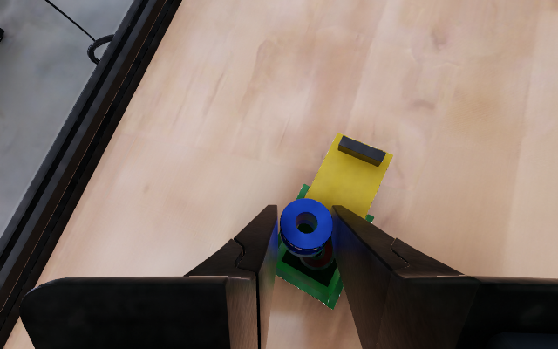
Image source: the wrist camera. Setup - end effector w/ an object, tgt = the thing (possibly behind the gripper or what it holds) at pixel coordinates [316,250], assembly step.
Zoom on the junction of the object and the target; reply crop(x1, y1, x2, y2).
crop(230, 180, 350, 300)
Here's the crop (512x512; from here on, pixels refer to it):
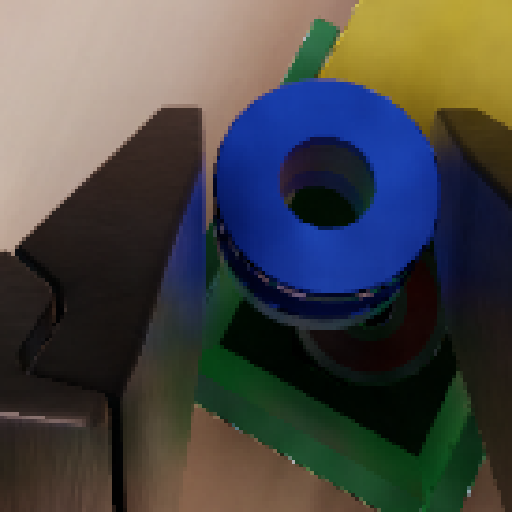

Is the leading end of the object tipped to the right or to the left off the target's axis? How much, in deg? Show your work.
Leading end at [316, 227]
10 mm back along its center line: [323, 195]
If it were straight, that would be at [309, 221]
The difference has a component of 15.0 px to the right
At about 11.13 px/mm, that's 15.0 / 11.13 = 1.3 mm
Its tail end leans asin(1.3 / 10) = 7° that way, so its leading end points to the left
Answer: 7° left

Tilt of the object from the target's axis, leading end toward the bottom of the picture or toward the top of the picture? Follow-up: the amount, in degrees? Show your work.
Leading end at [316, 227]
10 mm back along its center line: [323, 195]
If it were straight, that would be at [309, 221]
The difference has a component of 26.1 px toward the top of the picture
At about 11.24 px/mm, that's 26.1 / 11.24 = 2.3 mm
Its tail end leans asin(2.3 / 10) = 13° that way, so its leading end points toward the bottom of the picture
Answer: 13° down

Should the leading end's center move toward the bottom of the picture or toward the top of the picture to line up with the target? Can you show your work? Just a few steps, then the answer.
Leading end at [316, 227], target at [368, 301]
Gap along the axis ≈ 25.7 mm
Pushed straight on, it lands at [329, 238]
Its miss has a component of 63.4 px toward the top of the picture
Scale that way ≈ 8.62 px/mm
Offset = 63.4 / 8.62 = 7.4 mm
Answer: Down

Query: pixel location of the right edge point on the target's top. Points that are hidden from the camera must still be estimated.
[451, 301]

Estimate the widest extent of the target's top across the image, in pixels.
170

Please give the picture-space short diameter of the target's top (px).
160

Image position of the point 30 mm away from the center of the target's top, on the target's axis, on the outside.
[362, 305]

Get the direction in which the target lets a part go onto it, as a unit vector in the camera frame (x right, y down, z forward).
[0.16, 0.27, 0.95]

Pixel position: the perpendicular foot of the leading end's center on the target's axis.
[363, 304]
